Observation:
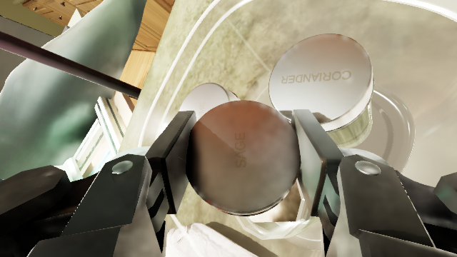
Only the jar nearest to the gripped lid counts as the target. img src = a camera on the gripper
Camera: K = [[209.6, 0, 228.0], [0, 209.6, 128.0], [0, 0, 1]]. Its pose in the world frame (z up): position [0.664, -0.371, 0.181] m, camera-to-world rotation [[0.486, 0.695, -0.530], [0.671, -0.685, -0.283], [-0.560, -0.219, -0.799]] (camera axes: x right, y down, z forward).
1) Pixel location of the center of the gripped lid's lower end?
(242, 160)

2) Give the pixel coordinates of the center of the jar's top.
(262, 195)

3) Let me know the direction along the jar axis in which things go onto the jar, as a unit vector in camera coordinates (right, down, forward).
[0.56, 0.22, 0.80]

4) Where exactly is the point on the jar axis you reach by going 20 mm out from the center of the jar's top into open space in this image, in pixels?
(240, 196)

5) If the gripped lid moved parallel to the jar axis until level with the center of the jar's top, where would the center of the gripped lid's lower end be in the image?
(258, 163)

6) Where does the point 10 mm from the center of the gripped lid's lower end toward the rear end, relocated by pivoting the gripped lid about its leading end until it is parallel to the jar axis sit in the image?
(229, 157)

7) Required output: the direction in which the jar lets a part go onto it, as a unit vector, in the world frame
[0.00, 0.00, -1.00]

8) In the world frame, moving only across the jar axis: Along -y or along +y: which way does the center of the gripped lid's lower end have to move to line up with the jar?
-y

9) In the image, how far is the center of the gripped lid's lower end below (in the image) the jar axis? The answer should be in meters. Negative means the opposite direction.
-0.0147

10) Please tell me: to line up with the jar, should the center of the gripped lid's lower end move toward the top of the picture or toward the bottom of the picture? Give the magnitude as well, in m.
0.0147 m down

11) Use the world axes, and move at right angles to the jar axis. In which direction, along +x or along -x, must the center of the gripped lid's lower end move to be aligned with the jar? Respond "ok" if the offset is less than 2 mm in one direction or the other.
+x

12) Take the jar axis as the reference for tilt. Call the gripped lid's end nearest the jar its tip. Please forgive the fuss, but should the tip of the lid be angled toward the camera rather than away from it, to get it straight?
Yes

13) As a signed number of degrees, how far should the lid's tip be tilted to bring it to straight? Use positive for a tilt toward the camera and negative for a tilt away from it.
+26°

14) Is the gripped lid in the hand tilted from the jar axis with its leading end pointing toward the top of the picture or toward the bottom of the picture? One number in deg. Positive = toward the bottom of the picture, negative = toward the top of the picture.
+10

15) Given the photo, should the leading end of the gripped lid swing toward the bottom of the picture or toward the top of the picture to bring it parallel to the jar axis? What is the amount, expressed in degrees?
10° up

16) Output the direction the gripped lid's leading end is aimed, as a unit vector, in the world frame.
[-0.14, -0.45, -0.88]

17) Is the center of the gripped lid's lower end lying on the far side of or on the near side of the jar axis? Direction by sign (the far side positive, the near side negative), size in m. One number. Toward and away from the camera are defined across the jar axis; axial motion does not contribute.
+0.0025

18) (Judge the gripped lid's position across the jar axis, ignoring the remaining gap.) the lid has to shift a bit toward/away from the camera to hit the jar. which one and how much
toward, 2.5 mm
